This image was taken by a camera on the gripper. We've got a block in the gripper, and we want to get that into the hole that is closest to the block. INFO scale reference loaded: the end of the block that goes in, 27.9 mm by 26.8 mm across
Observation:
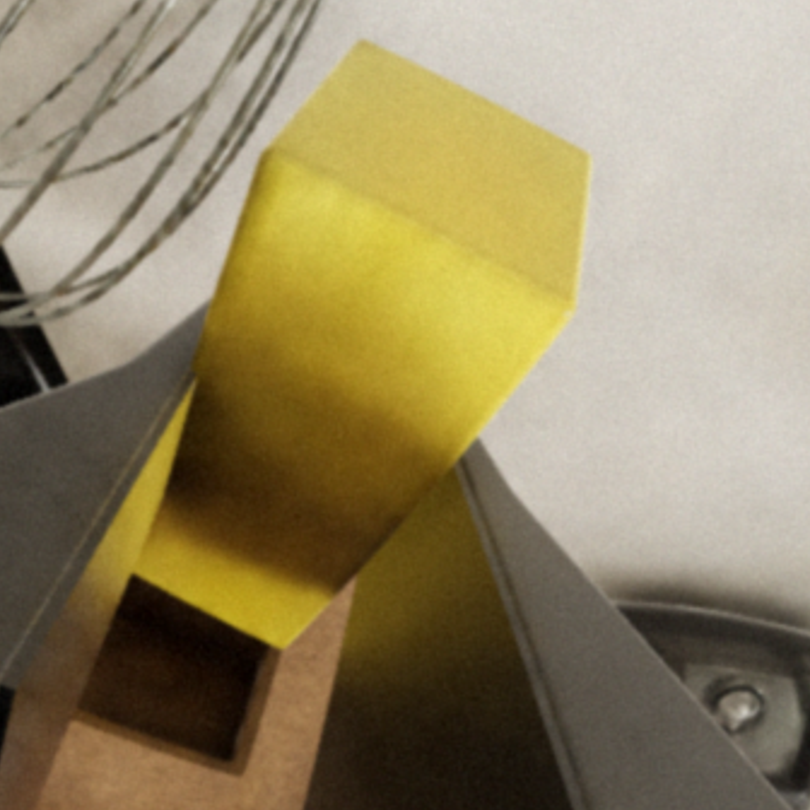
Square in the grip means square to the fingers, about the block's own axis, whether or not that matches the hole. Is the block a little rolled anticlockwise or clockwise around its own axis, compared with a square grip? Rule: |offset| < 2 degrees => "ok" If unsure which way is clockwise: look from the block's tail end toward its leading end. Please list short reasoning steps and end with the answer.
Across its leading end, its midline runs from [162, 507] to [313, 585]
Square in the fingers, that would run from [156, 518] to [317, 573]
So it's rolled about 10° clockwise
Final answer: Clockwise
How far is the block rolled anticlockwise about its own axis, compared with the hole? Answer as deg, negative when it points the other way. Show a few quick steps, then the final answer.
Across its leading end, its midline runs from [162, 507] to [313, 585]
Matched to the hole, that would run from [158, 514] to [316, 577]
So it's rolled about 6° clockwise
Final answer: -6
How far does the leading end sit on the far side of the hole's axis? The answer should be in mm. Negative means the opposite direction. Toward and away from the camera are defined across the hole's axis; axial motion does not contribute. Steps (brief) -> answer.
Leading end at [237, 547], hole at [171, 659]
Gap along the axis ≈ 22.3 mm
Pushed straight in, it lands at [220, 610]
Its miss has a component of 58.6 px further from the camera
Scale that way ≈ 4.77 px/mm
Offset = 58.6 / 4.77 = 12.3 mm
Final answer: 12.3
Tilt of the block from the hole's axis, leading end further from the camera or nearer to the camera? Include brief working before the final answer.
If it were straight, the block would be seen about 34° from end-on
It's seen about 28° from end-on
Its tail end leans 34 - 28 = 6° nearer to the camera, so its leading end points further from the camera
Final answer: Further
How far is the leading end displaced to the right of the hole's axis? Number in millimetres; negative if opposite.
6.6
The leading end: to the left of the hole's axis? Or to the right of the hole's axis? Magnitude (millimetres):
6.6 mm right
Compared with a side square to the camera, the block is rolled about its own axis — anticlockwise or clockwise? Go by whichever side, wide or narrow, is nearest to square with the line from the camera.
Anticlockwise
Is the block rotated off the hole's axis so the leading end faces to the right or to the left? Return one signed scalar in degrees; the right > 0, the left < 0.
-7
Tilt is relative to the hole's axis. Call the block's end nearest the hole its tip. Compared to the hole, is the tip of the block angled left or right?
Left.
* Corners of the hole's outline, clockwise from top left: [118, 563], [279, 617], [233, 763], [53, 699]
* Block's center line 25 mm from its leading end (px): [280, 473]
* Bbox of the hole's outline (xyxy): [53, 563, 279, 763]
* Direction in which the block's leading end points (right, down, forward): [-0.28, 0.68, 0.67]
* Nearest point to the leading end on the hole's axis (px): [181, 600]
